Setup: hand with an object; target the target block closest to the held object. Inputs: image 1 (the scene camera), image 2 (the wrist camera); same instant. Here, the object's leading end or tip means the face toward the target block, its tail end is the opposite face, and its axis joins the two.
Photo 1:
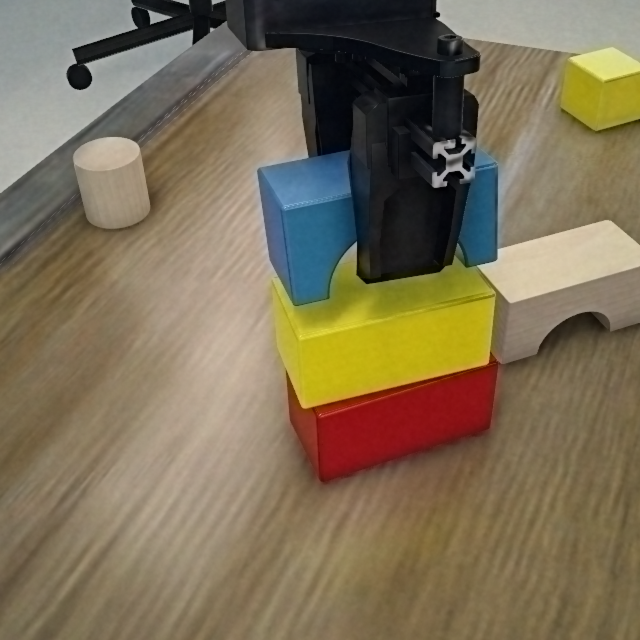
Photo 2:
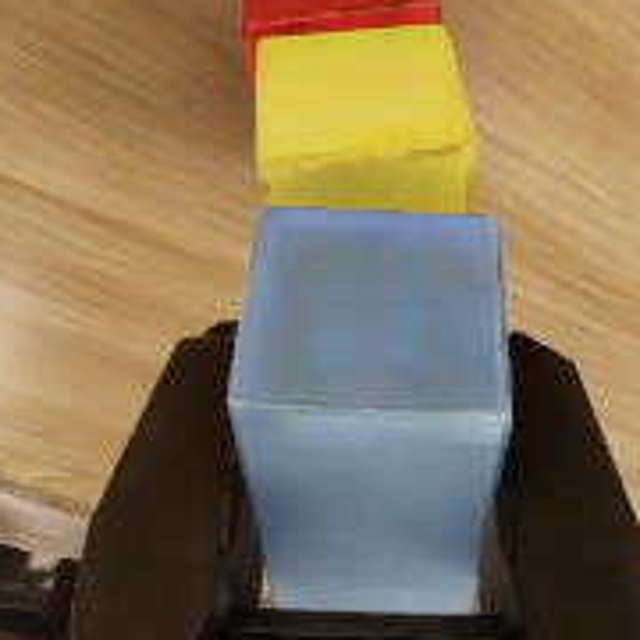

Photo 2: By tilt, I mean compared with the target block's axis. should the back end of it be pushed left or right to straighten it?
right
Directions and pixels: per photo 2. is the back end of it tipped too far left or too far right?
left
